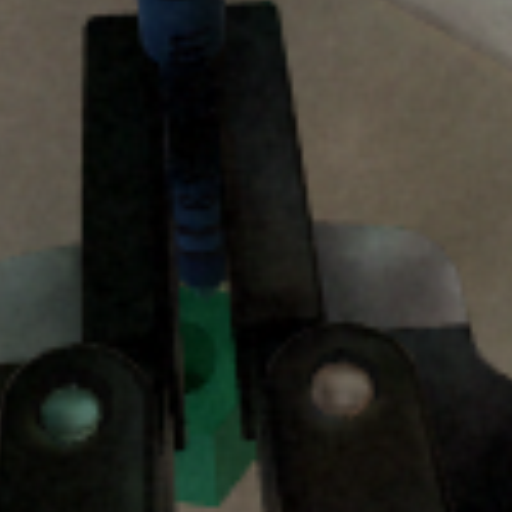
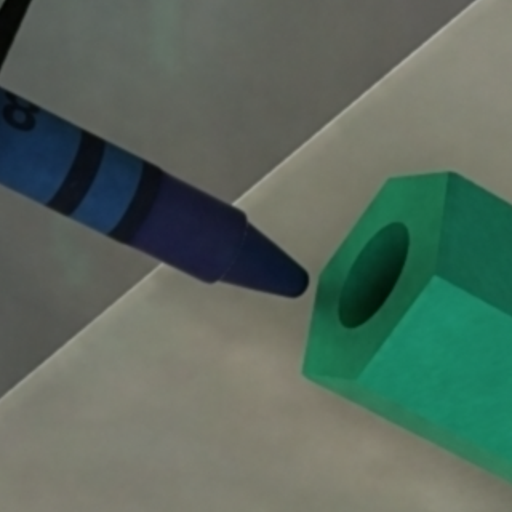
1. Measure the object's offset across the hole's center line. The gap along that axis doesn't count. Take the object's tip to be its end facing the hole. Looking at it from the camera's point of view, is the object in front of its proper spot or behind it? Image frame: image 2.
behind

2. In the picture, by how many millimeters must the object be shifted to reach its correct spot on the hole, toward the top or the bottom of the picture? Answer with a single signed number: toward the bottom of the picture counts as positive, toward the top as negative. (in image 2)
-4.0 mm
